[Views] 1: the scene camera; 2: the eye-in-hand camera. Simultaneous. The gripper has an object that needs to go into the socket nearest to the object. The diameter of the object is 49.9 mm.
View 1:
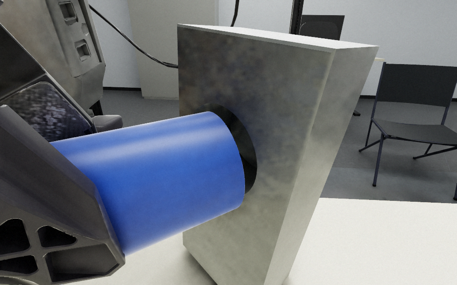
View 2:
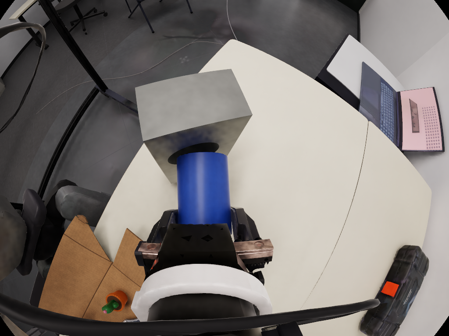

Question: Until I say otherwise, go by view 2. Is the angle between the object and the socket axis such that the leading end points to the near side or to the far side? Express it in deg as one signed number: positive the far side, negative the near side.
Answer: -2

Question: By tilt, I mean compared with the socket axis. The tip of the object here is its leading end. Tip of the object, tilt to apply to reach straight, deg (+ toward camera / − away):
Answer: -2°
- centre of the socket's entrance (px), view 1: (218, 151)
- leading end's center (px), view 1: (217, 160)
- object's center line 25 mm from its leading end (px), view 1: (168, 175)
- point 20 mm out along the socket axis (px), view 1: (187, 165)
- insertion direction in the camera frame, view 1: [0.70, -0.30, 0.64]
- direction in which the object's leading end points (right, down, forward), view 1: [0.87, -0.24, 0.44]
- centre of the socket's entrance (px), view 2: (193, 154)
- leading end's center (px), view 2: (202, 158)
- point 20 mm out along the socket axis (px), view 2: (199, 173)
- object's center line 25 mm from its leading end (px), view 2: (203, 183)
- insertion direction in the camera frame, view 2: [-0.32, -0.93, 0.18]
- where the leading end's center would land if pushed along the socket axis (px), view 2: (200, 152)
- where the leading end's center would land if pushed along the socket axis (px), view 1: (227, 155)

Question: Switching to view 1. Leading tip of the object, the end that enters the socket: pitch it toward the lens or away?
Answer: Away

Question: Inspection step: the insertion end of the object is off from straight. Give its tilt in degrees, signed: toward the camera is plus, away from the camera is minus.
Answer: 14°

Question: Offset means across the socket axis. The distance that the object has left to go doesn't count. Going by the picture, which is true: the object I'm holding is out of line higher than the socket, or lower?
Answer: lower

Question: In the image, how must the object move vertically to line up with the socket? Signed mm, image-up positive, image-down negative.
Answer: +4 mm
